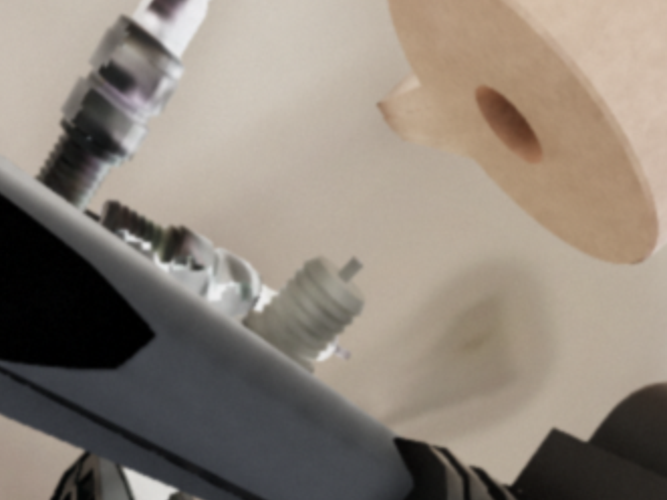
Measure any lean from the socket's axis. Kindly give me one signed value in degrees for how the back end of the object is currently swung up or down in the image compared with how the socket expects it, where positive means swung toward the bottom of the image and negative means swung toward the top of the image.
+3.9°

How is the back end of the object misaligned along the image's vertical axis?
Tilted down

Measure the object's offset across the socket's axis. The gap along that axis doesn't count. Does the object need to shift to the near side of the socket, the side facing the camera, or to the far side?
far

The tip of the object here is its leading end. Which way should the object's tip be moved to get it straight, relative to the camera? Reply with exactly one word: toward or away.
away
